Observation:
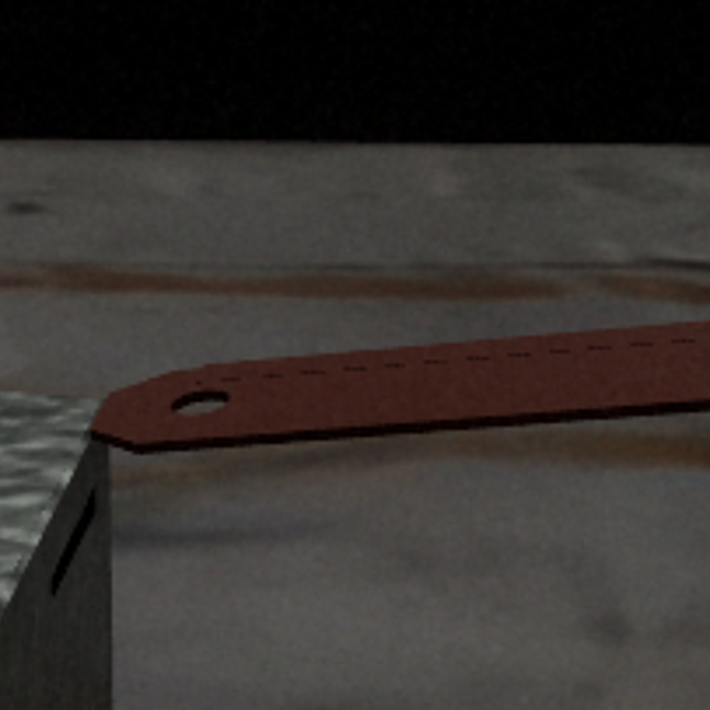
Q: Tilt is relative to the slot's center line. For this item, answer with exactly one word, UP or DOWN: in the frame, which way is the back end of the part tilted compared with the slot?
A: UP
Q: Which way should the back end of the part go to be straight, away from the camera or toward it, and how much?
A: Away from the camera, 6 degrees.
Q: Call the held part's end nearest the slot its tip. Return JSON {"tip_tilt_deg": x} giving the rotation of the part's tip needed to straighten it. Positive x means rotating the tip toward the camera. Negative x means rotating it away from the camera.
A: {"tip_tilt_deg": 6}
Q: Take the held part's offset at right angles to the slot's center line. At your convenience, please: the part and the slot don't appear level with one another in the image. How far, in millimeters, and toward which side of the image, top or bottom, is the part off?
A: Toward the top, 9 mm
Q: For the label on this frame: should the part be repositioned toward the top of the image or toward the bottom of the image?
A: Bottom
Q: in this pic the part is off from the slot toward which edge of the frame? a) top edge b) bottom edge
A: a
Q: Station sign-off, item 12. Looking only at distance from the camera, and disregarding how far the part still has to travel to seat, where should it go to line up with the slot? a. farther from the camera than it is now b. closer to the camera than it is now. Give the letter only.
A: b
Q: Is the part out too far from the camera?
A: Yes
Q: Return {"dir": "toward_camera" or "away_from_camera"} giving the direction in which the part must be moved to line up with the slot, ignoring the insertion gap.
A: {"dir": "toward_camera"}
